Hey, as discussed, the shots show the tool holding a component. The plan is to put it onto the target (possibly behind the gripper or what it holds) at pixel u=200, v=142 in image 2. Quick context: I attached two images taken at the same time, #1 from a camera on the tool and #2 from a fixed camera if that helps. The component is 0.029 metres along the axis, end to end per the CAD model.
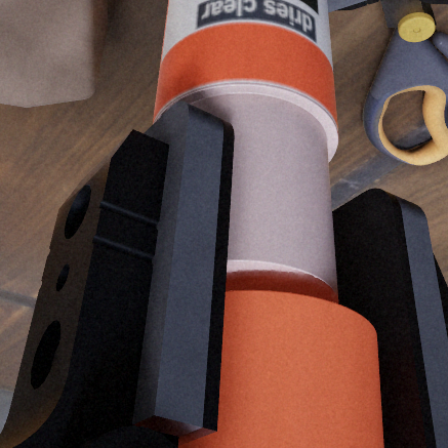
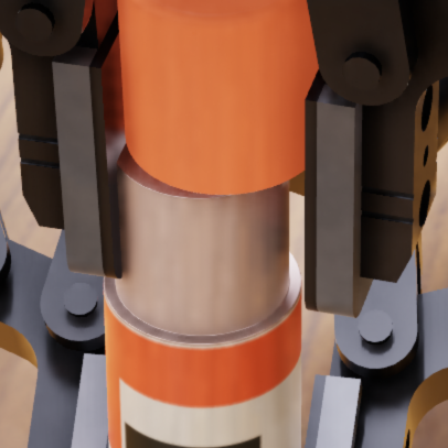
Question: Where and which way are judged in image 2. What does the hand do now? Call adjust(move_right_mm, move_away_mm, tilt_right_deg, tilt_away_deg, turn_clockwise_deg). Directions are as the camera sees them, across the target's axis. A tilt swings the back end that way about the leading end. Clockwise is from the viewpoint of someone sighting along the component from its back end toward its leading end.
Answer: adjust(-3.6, 1.1, 2, 1, 0)
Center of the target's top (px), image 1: [241, 304]
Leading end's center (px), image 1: [264, 334]
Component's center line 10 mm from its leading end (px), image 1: [262, 423]
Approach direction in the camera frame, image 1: [0.03, -0.74, 0.67]
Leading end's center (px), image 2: [226, 130]
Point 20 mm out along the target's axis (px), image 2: [198, 20]
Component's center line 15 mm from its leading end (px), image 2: [222, 41]
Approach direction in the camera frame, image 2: [-0.01, 0.76, 0.65]
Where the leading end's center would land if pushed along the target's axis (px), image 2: [227, 147]
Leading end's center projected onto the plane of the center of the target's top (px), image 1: [264, 312]
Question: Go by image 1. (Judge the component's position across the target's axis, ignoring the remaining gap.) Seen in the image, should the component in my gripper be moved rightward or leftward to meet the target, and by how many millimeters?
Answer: Leftward, 3.0 mm
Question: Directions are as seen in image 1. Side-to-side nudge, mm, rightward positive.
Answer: -3.0 mm
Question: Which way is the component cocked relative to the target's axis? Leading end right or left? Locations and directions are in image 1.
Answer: Right
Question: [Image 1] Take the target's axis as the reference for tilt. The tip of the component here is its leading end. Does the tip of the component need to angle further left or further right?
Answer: Further left
